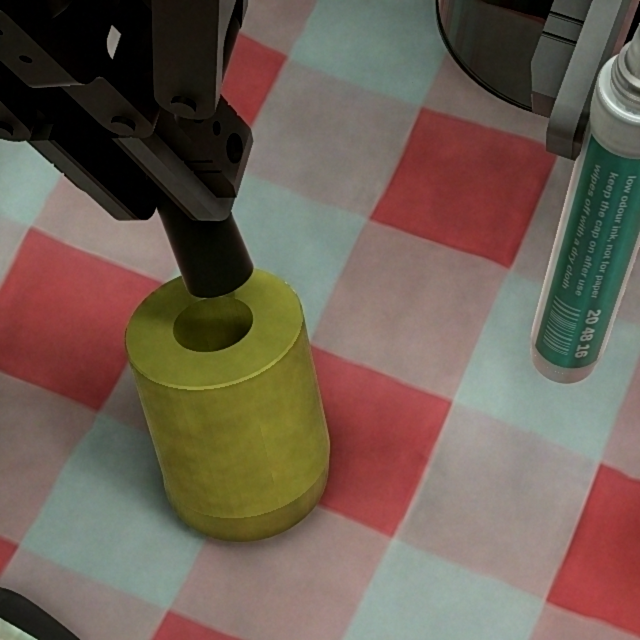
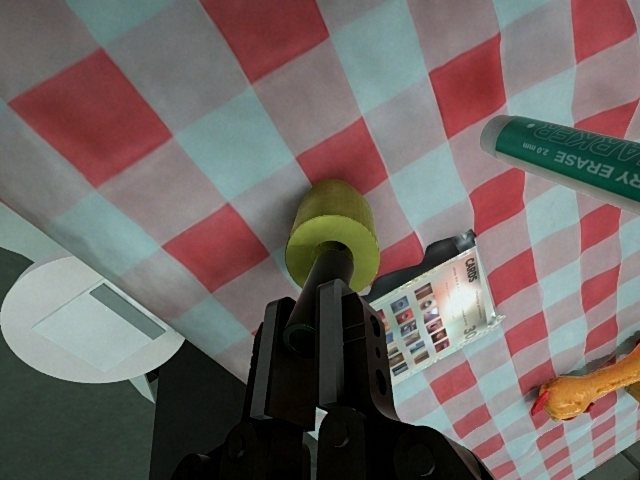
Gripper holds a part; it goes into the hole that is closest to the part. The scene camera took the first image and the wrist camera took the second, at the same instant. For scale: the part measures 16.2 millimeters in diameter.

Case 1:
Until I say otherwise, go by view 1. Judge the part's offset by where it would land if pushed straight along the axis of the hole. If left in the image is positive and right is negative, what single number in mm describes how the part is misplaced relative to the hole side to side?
-4.2 mm

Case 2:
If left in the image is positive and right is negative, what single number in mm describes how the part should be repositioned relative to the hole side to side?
+4.2 mm

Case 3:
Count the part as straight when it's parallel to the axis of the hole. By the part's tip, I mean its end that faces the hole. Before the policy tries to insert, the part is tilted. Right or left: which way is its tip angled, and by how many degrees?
Right, 7 degrees

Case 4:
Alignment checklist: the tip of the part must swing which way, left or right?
left

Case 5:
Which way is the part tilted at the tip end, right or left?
Right

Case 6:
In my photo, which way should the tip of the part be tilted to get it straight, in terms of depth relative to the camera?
Away from the camera

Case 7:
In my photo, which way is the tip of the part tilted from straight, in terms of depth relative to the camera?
Toward the camera
